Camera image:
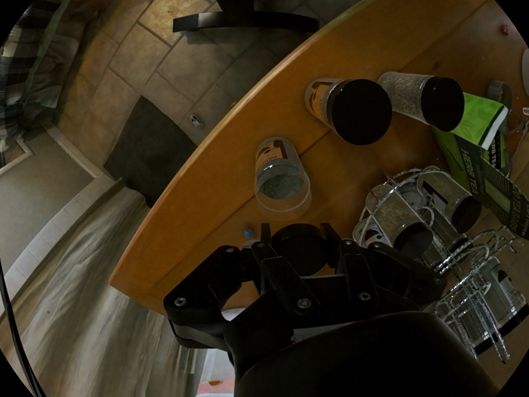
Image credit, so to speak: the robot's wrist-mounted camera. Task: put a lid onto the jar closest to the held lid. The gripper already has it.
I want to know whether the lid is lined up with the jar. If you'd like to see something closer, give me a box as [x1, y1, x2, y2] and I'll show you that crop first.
[190, 140, 360, 310]
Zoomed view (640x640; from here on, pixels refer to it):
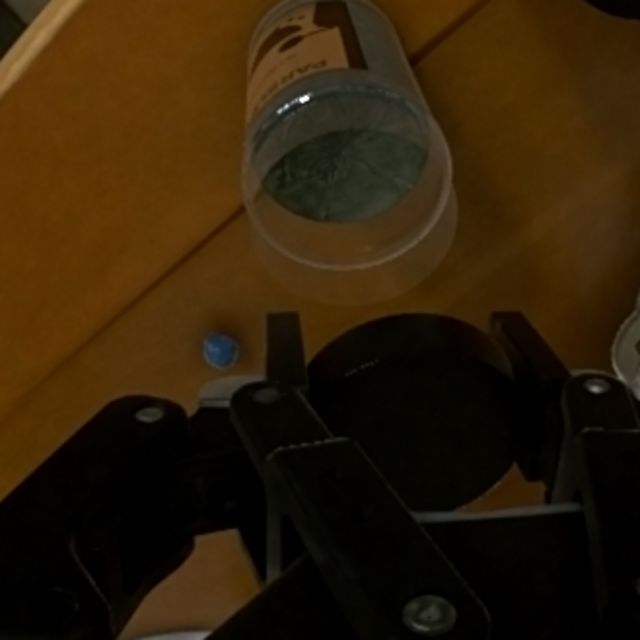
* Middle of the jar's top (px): [348, 186]
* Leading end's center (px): [404, 404]
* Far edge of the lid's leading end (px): [417, 478]
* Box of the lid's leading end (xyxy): [293, 312, 513, 481]
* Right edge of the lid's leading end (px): [513, 381]
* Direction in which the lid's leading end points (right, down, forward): [0.00, -0.46, 0.89]
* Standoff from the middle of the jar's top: 30 mm
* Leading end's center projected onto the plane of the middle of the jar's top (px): [386, 309]

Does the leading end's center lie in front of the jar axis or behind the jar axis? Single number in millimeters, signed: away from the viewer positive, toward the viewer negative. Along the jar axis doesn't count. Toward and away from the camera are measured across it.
+34

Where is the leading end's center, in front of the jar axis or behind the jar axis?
Behind

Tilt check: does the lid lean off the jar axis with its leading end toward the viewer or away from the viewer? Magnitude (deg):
Away, 5°
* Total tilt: 5°
